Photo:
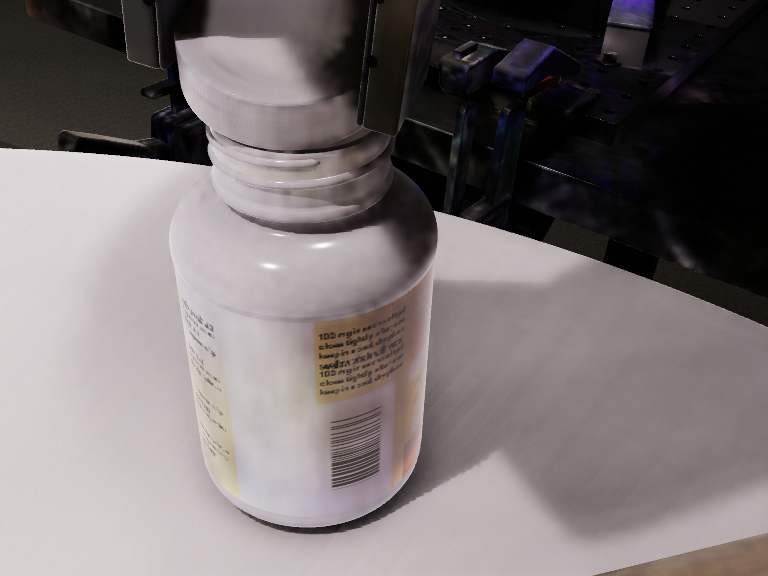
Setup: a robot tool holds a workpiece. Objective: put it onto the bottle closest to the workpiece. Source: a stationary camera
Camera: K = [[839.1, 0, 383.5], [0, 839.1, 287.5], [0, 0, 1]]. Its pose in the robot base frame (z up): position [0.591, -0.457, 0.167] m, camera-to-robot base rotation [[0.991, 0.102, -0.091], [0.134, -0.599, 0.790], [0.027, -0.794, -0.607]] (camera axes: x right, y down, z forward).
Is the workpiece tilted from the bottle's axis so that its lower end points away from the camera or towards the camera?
away
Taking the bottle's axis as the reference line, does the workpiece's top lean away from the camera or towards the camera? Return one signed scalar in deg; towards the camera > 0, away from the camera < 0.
20
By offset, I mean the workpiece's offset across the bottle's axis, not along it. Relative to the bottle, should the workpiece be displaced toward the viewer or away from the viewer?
Toward the viewer
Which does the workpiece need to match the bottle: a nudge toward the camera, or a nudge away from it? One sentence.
It needs a nudge toward the camera.
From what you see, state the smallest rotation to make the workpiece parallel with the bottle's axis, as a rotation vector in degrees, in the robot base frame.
[-20, -5, 0]
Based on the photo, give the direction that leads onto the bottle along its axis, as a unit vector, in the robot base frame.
[0.00, 0.00, -1.00]
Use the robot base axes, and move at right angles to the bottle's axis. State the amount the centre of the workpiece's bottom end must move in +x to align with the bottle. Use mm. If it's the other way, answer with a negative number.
2.9
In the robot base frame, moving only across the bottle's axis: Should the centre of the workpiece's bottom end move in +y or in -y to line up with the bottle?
-y
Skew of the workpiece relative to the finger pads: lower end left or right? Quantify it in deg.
0 degrees
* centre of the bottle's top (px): [301, 111]
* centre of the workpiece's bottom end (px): [287, 71]
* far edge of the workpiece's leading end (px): [285, 1]
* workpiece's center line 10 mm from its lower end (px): [285, 29]
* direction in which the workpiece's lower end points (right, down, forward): [-0.07, 0.53, 0.84]
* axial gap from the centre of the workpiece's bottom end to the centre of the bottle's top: 7.0 mm
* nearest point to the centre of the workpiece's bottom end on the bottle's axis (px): [299, 76]
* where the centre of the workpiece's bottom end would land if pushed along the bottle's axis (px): [288, 105]
